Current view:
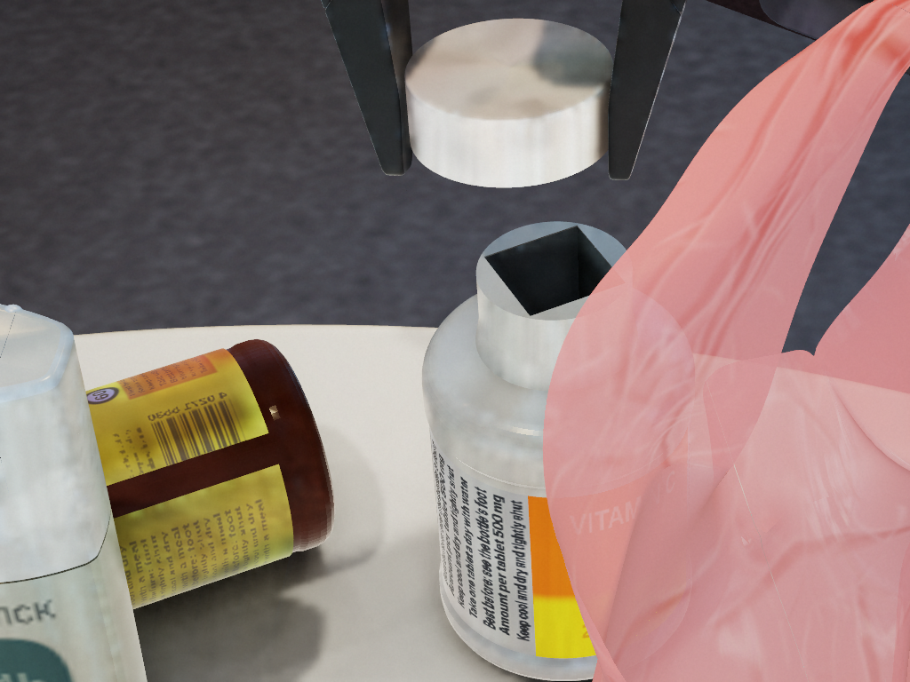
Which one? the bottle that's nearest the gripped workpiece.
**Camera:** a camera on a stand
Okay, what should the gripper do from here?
Swing the gripped workpiece's upper end 5 deg to the near side, pivoting on its bottom. Shift the gripped workpiece 7.0 mm right and 5.1 mm to the near side. Then push it straight on.

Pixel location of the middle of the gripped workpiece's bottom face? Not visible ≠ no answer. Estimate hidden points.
x=512, y=132

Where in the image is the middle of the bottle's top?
x=554, y=269

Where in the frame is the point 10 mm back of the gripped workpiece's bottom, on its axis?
x=509, y=87

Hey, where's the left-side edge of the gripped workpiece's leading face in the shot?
x=409, y=137

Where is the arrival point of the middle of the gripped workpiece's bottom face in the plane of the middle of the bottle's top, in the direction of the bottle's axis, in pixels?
x=518, y=255

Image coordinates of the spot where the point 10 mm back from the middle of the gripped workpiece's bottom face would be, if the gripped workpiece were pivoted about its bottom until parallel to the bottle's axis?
x=510, y=89

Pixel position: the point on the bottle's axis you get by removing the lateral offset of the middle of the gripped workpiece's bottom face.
x=549, y=146
